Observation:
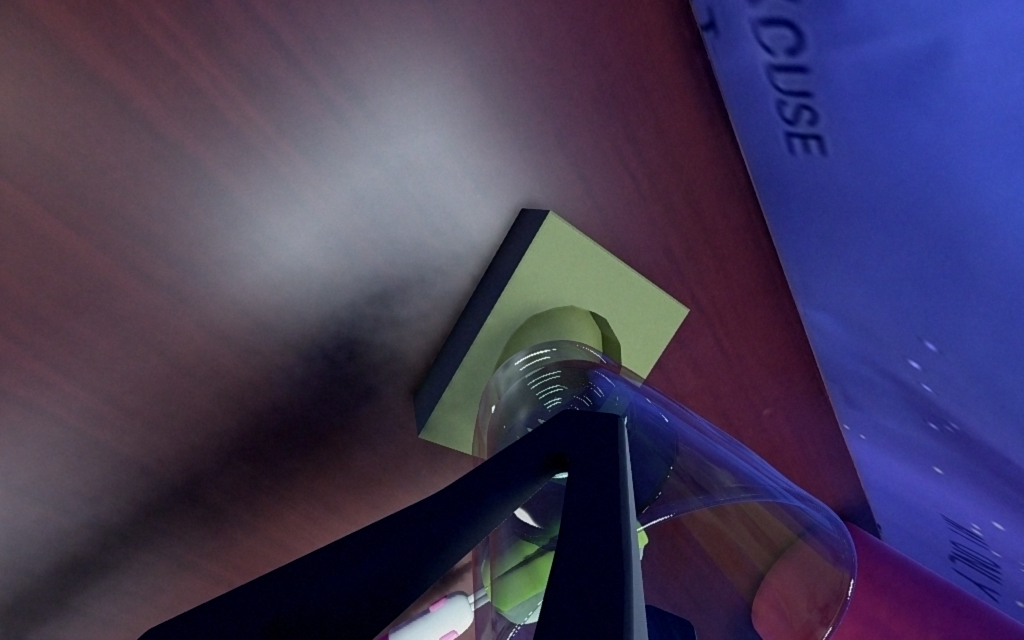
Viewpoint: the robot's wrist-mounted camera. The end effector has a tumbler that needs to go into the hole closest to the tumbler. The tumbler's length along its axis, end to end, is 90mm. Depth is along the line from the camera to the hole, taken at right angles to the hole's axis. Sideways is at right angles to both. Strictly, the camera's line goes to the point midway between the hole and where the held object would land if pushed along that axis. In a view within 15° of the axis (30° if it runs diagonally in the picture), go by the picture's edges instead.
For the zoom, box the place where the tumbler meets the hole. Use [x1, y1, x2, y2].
[340, 70, 910, 640]
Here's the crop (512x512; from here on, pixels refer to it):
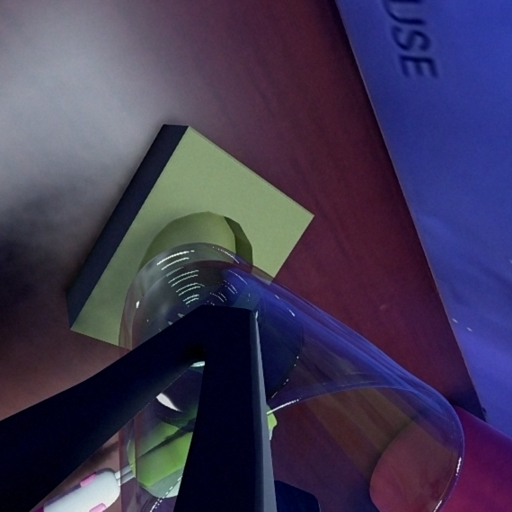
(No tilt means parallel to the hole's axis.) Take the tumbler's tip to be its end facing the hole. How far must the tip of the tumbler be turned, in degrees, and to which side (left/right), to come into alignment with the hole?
6 degrees, left
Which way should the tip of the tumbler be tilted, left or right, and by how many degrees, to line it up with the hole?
Left, 6 degrees
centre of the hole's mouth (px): (198, 270)
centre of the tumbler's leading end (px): (189, 301)
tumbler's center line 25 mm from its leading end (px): (208, 336)
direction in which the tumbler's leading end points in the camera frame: [-0.20, -0.34, 0.92]
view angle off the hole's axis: 36 deg
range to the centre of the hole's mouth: 18.9 cm
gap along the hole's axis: 26.6 mm
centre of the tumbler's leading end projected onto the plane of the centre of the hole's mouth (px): (169, 277)
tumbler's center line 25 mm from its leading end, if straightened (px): (214, 333)
